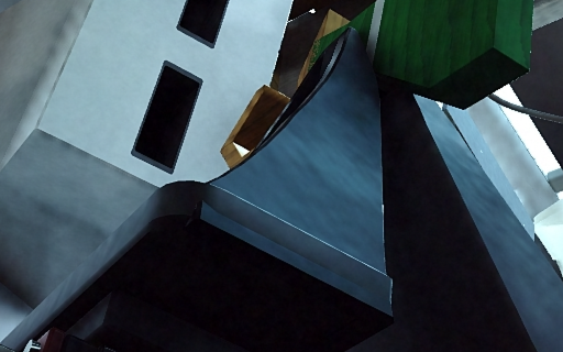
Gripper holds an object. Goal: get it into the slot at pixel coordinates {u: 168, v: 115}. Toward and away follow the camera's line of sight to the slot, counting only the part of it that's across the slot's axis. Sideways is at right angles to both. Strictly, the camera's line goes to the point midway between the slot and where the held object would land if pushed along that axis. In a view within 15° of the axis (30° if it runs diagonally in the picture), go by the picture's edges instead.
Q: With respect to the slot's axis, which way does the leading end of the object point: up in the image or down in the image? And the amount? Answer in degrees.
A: 1° up
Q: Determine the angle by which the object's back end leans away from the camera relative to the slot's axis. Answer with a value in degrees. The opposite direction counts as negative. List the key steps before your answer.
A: If it were straight, the object would be seen about 37° from end-on
It's seen about 38° from end-on
Its back end leans 38 - 37 = 1° farther from the camera, so its leading end points closer to the camera
=> +1
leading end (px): (233, 158)
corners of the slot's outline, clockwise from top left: (165, 64), (200, 83), (171, 169), (134, 150)
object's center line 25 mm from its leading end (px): (296, 111)
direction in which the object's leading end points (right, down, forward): [-0.51, 0.42, 0.75]
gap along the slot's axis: 19.8 mm
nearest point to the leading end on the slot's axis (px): (206, 79)
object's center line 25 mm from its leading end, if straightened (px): (293, 111)
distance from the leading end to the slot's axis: 18.9 mm
